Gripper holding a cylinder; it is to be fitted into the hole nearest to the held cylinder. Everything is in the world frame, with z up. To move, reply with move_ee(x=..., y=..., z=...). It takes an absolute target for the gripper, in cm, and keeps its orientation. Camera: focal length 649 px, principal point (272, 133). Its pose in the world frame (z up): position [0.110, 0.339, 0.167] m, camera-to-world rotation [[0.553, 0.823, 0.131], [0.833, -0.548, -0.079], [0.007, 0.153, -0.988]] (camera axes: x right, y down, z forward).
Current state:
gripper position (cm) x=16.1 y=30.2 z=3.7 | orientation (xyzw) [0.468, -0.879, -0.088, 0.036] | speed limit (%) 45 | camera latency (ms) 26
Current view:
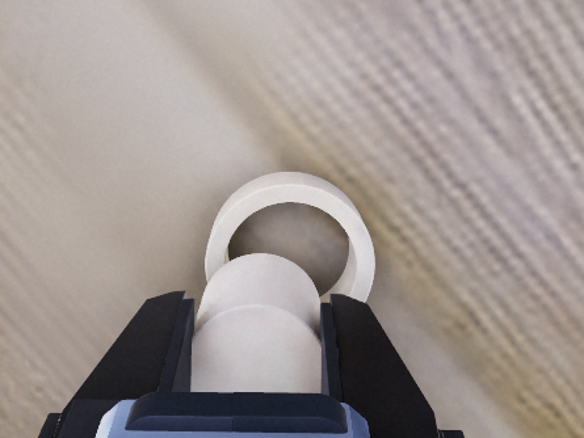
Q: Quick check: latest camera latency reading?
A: 26 ms
